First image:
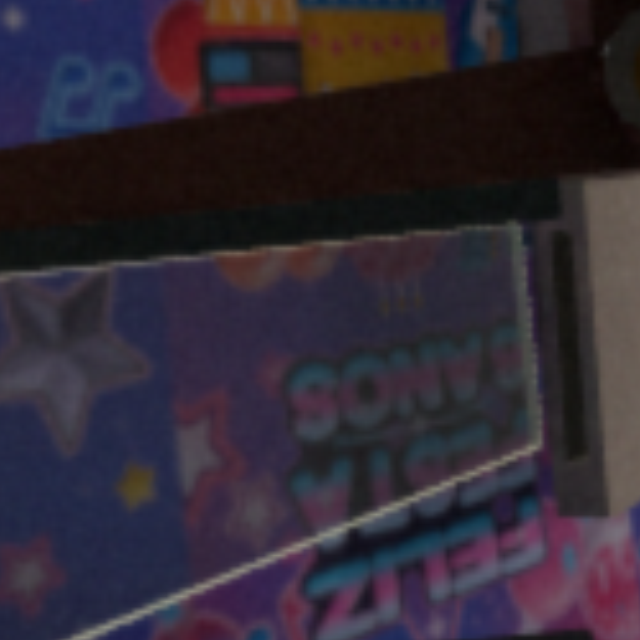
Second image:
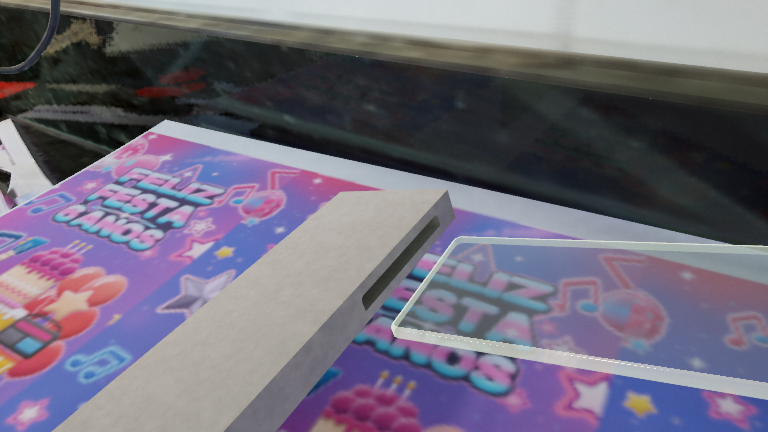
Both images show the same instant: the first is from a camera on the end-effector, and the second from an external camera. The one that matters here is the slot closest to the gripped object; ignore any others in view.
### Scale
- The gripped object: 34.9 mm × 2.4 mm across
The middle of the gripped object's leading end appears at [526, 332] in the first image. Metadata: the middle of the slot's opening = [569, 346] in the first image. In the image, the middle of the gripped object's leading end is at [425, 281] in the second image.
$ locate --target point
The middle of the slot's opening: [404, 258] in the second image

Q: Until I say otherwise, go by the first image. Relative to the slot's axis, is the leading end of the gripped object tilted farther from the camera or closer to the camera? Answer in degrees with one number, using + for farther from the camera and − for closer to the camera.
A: -0.8

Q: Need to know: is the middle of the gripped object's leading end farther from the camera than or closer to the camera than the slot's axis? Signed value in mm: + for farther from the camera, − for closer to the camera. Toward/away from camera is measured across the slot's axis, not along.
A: 4

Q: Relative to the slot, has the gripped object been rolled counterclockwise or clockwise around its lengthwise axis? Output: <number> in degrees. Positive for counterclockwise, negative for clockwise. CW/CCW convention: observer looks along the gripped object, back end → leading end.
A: 1.7

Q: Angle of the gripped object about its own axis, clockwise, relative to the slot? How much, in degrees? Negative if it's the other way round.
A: -1.7
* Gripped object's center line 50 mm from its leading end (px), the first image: [353, 377]
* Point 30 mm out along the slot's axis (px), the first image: [483, 369]
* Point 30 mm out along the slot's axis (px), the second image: [524, 265]
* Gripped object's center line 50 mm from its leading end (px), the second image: [666, 302]
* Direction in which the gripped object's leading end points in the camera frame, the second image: [-0.81, -0.01, 0.59]
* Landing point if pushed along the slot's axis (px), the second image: [403, 279]
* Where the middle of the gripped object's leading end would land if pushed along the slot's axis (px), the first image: [543, 328]

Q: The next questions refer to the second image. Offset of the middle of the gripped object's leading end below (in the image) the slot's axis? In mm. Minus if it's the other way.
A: 5
